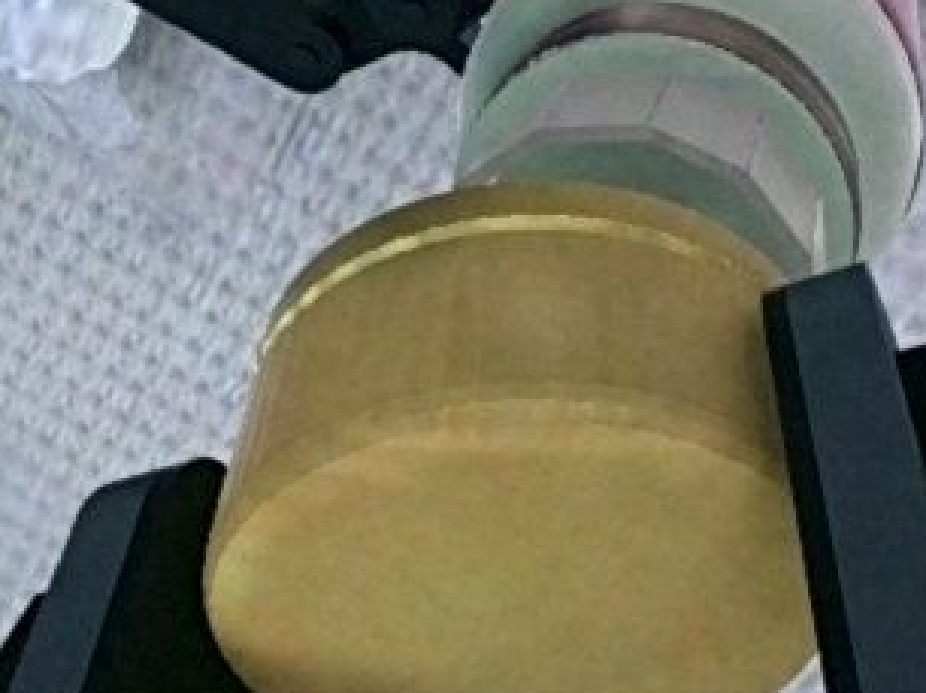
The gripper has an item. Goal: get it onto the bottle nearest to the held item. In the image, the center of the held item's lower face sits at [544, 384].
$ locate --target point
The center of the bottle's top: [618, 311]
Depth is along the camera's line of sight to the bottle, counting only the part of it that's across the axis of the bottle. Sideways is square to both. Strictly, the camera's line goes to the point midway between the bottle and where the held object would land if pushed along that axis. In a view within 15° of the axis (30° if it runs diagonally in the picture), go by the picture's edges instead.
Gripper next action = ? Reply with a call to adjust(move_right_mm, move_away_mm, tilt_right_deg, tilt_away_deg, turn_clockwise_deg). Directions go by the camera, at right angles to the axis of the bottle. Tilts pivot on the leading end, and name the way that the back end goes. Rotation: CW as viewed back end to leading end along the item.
adjust(3.3, 0.7, -16, -10, 0)
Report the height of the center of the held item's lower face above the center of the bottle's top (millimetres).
13 mm
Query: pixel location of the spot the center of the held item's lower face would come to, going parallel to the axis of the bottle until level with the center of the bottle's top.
[585, 289]
